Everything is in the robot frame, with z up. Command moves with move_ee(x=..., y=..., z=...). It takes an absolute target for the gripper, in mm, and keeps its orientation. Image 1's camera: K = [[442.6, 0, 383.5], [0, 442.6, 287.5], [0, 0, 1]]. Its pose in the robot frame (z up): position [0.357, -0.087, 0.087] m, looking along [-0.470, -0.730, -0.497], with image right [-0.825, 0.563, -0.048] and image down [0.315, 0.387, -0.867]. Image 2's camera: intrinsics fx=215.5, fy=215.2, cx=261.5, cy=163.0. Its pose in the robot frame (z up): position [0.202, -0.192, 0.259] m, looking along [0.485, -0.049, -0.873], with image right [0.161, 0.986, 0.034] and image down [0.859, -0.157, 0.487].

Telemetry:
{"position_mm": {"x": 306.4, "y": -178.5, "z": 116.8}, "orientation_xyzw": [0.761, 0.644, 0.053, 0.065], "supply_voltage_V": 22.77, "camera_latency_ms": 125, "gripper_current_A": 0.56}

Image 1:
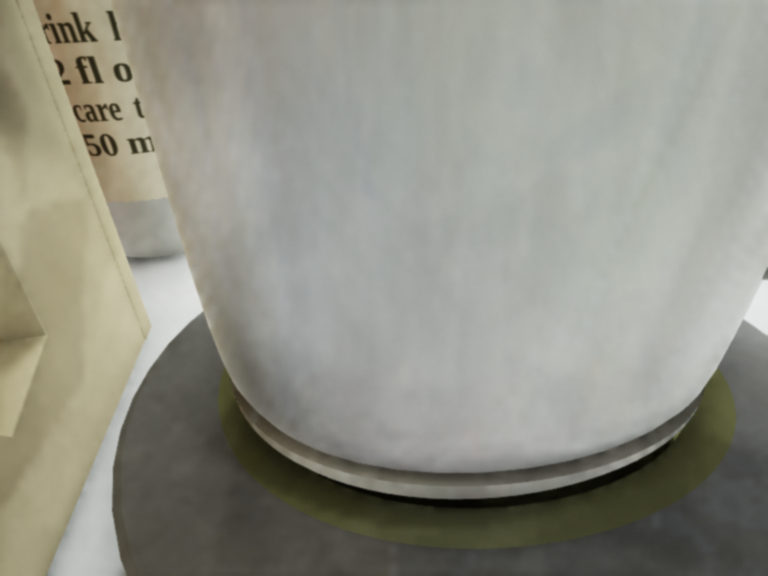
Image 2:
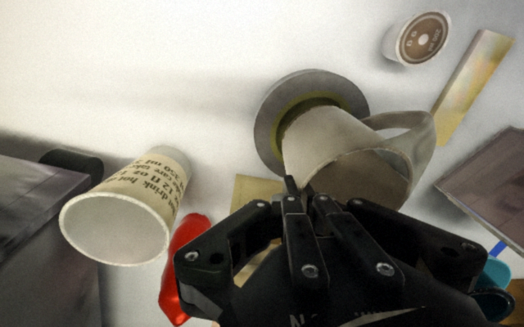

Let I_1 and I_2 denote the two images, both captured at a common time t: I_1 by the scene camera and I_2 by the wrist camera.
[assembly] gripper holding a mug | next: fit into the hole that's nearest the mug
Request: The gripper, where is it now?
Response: {"x": 306.4, "y": -178.5, "z": 116.8}

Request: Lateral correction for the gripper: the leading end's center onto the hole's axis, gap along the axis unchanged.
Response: move_ee(x=301.2, y=-182.0, z=116.8)
